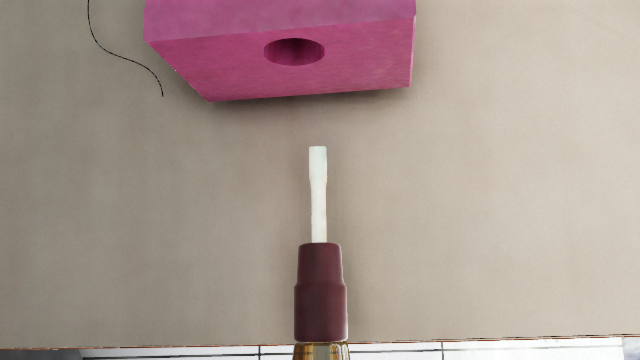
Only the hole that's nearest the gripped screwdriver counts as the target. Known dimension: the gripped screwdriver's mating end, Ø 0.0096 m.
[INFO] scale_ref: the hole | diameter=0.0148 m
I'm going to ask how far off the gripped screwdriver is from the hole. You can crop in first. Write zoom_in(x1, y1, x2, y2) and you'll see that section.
zoom_in(90, 0, 400, 310)
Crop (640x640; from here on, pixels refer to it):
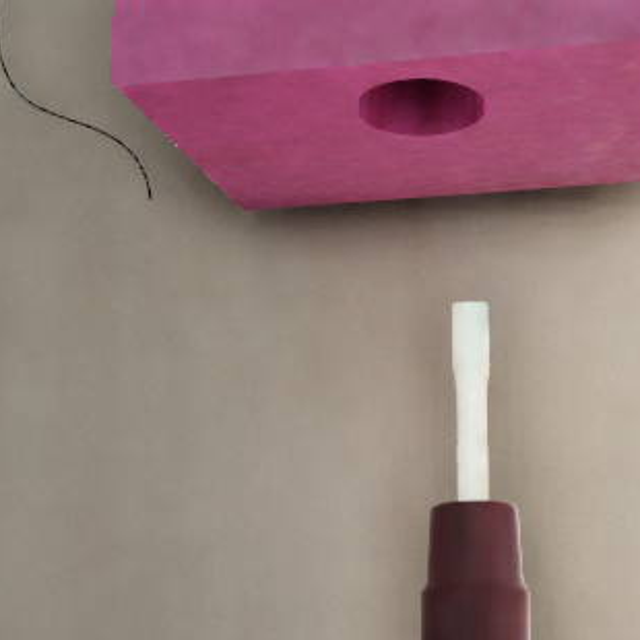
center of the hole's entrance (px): (421, 108)
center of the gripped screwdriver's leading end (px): (470, 303)
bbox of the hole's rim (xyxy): [355, 78, 486, 135]
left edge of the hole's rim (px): (355, 109)
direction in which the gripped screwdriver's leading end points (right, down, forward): [-0.02, -0.97, 0.23]
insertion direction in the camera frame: [-0.02, -0.98, 0.20]
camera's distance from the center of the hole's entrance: 12.6 cm
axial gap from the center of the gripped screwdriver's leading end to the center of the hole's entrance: 22.8 mm
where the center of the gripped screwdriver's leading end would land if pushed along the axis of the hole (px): (465, 109)
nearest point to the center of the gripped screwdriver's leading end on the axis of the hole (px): (424, 303)

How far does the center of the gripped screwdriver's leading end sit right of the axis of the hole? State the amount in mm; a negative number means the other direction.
5.0

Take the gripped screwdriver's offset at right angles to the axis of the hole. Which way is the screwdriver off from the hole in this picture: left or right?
right

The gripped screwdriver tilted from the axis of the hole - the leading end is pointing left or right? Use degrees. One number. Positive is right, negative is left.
0

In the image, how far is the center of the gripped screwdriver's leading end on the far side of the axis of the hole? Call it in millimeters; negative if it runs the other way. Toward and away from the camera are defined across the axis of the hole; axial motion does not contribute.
0.2
